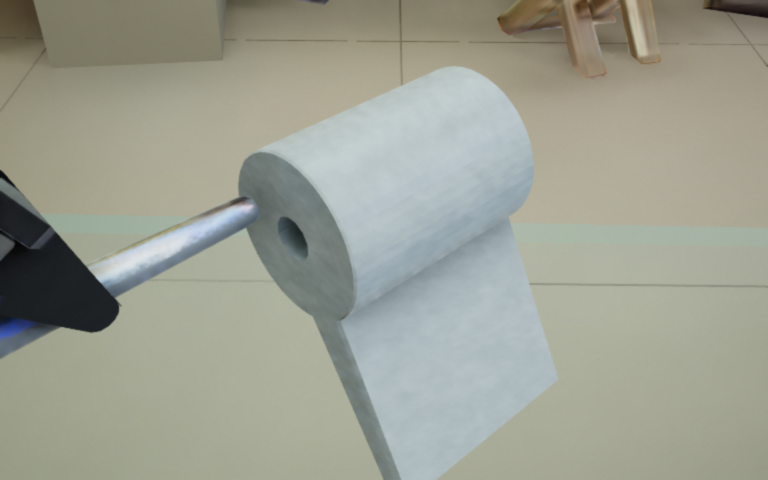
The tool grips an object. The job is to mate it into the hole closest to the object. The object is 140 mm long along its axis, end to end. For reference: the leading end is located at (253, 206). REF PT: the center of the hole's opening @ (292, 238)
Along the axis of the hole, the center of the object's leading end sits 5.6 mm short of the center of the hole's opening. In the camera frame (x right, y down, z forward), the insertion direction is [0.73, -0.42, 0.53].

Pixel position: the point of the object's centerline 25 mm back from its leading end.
(158, 253)
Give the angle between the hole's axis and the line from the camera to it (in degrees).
63
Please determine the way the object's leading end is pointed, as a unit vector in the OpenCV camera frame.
[0.73, -0.42, 0.54]
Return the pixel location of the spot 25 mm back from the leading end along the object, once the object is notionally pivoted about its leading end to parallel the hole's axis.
(158, 252)
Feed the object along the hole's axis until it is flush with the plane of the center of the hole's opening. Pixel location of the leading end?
(273, 196)
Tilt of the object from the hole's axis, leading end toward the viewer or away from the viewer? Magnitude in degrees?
0°
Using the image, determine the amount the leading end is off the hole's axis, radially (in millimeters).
10.9
